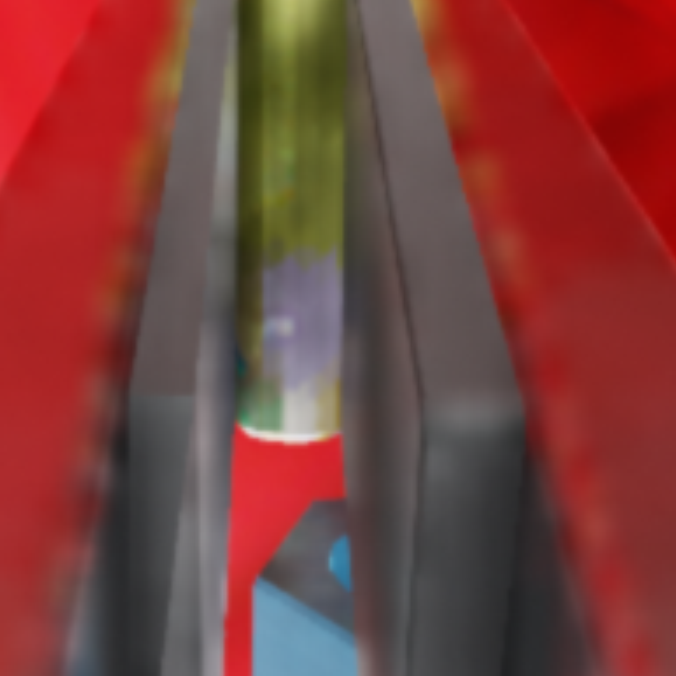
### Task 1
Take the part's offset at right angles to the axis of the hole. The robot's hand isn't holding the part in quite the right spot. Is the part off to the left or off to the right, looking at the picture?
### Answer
It's off to the left.
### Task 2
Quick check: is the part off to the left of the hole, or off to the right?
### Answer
It's off to the left.
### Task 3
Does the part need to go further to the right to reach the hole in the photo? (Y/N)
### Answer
Y
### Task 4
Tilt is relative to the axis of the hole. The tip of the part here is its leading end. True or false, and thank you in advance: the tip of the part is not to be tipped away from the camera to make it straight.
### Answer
False
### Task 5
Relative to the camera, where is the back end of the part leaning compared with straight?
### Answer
Away from the camera
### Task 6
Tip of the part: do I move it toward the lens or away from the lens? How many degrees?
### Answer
Away from the lens, 9°
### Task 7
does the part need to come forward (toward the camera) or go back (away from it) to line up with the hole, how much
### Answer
forward, 6.5 mm
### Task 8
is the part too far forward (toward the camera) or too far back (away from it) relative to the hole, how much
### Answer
too far back, 6.5 mm
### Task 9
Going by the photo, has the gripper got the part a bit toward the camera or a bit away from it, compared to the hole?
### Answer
A bit away from the camera, 6.5 mm.
